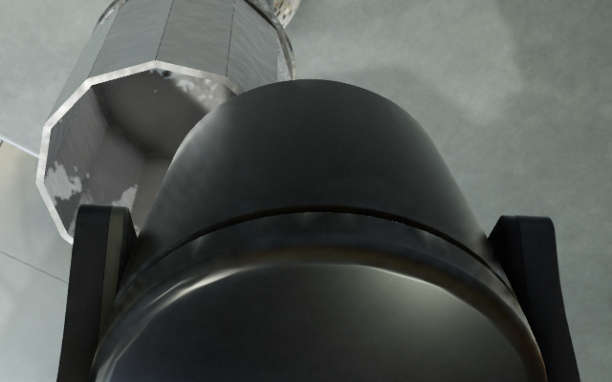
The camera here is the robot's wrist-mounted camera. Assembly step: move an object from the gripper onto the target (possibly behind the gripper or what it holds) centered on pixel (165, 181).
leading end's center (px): [305, 202]
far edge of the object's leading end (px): [291, 308]
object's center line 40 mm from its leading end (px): [317, 365]
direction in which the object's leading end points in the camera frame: [-0.01, -0.52, 0.85]
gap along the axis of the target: 10.7 mm
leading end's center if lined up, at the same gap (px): [158, 212]
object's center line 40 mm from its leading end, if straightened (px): [315, 355]
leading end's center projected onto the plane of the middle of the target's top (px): [304, 172]
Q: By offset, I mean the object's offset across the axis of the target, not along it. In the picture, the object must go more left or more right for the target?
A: More left
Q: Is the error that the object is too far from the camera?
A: No
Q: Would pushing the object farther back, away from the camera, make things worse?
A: No
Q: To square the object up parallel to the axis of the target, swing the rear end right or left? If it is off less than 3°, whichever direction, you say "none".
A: none
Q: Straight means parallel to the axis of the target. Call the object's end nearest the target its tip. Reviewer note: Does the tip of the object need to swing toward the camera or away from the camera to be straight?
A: The tip needs to swing 3° away from the camera.
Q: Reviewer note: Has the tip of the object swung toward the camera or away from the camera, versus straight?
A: The tip has swung 3° toward the camera.
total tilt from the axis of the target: 3°
